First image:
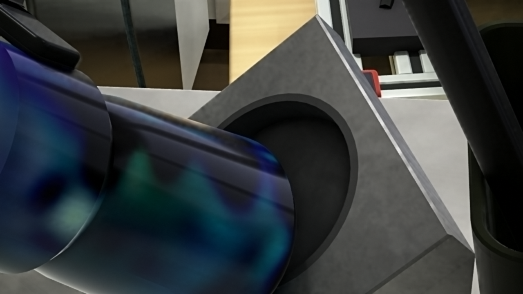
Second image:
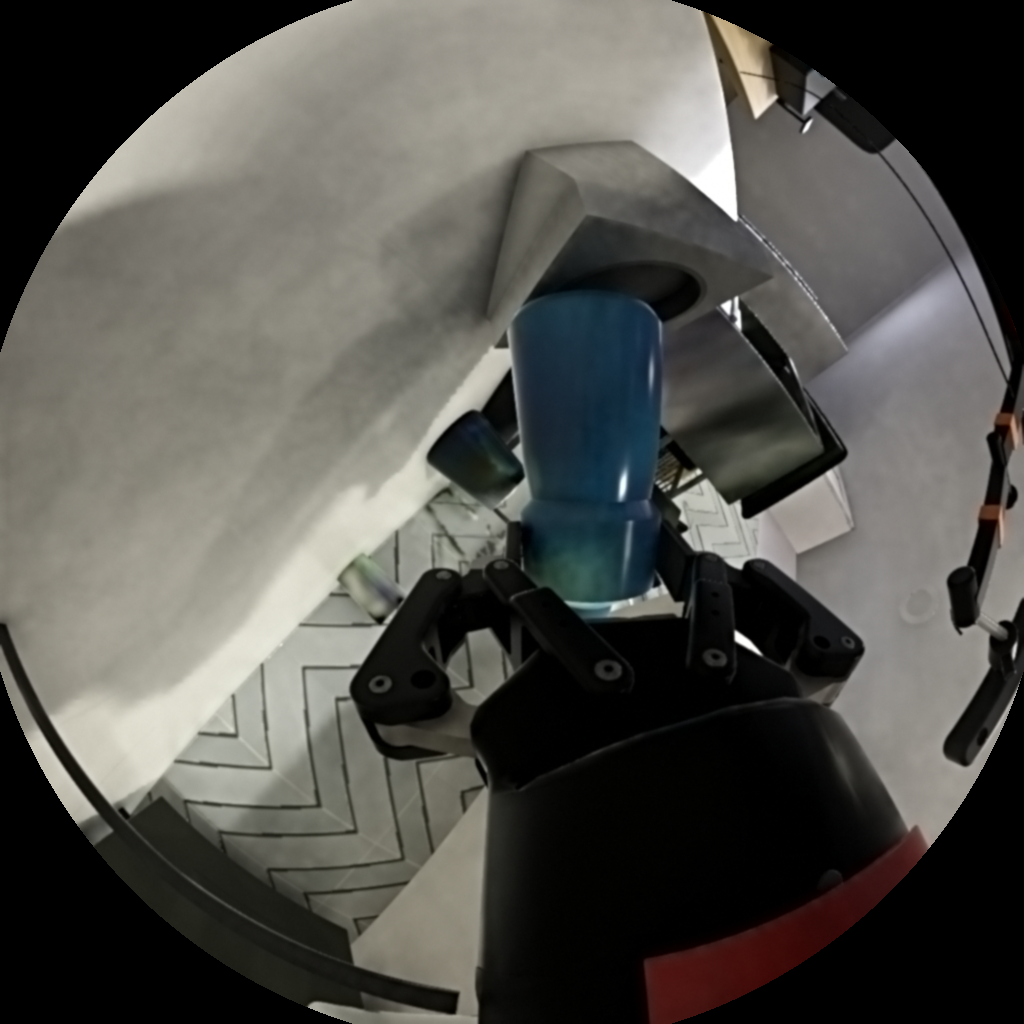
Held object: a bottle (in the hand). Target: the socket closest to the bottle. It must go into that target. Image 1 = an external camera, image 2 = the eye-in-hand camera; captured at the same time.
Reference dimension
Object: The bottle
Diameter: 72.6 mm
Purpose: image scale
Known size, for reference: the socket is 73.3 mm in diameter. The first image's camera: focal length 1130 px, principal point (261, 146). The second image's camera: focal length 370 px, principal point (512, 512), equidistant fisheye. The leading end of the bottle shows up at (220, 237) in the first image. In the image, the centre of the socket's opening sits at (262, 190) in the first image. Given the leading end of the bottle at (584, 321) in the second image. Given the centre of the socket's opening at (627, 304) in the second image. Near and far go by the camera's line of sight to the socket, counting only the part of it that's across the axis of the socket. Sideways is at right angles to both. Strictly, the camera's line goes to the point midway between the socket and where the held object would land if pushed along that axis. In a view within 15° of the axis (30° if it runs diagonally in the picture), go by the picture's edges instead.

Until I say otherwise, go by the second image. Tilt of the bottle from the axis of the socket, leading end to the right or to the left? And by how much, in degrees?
Right, 8°
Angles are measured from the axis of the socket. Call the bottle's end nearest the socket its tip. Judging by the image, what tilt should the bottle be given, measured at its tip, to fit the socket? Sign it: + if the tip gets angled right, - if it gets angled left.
-8°
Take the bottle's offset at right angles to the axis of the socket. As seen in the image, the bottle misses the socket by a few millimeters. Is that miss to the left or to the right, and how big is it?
To the left, 22 mm
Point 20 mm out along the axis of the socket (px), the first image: (230, 169)
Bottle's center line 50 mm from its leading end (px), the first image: (124, 201)
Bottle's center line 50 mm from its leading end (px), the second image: (589, 424)
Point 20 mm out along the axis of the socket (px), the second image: (636, 341)
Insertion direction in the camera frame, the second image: [-0.14, -0.99, -0.07]
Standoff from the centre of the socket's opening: 7 mm
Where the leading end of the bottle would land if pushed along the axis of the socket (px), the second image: (582, 309)
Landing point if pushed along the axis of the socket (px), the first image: (230, 243)
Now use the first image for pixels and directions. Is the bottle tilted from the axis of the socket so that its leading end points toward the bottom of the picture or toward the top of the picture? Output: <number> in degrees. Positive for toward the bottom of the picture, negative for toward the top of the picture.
-8
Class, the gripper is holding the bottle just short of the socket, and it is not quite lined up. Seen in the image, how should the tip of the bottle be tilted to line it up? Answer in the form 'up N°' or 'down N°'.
down 8°
